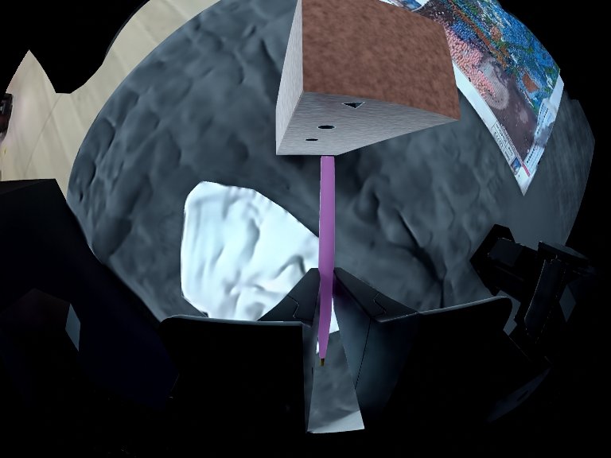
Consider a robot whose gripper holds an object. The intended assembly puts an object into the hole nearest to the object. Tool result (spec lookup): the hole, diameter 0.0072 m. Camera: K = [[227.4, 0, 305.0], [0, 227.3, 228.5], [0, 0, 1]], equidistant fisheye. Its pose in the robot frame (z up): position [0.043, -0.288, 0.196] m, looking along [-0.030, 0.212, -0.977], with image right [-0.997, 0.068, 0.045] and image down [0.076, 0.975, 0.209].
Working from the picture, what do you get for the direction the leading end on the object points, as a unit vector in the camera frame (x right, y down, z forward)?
[-0.01, -0.95, -0.31]

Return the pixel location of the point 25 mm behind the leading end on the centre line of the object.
[327, 216]

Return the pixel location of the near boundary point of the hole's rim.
[326, 125]

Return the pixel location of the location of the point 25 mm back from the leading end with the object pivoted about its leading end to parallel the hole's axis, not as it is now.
[327, 217]

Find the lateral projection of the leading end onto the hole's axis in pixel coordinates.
[327, 157]

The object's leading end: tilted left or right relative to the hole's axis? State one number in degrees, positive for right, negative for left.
0.7

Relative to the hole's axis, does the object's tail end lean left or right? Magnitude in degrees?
0.7° left

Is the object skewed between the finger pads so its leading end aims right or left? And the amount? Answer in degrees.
0.1° left

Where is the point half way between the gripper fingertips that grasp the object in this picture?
[322, 277]

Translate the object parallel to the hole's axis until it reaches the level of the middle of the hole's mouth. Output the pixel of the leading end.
[327, 125]

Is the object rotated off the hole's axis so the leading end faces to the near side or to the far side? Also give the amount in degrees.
6.0° to the near side

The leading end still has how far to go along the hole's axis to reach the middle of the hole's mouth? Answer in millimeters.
13 mm

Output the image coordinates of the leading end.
[327, 156]

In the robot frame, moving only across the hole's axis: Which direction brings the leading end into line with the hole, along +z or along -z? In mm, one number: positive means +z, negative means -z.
-3

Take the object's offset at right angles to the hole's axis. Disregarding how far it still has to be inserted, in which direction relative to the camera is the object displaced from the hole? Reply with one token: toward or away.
toward

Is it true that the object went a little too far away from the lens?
No

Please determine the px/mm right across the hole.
2.4

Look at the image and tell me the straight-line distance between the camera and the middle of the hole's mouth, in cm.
9.8 cm

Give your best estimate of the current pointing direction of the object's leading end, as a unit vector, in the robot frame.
[-0.05, -0.99, 0.11]

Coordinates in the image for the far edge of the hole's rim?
[326, 129]

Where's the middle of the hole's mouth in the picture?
[326, 127]

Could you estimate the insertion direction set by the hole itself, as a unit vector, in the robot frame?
[-0.05, -1.00, 0.00]

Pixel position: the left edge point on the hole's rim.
[317, 127]

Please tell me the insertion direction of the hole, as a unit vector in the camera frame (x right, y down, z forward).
[-0.01, -0.98, -0.21]

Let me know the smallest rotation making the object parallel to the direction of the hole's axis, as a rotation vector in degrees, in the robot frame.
[6, 0, 0]
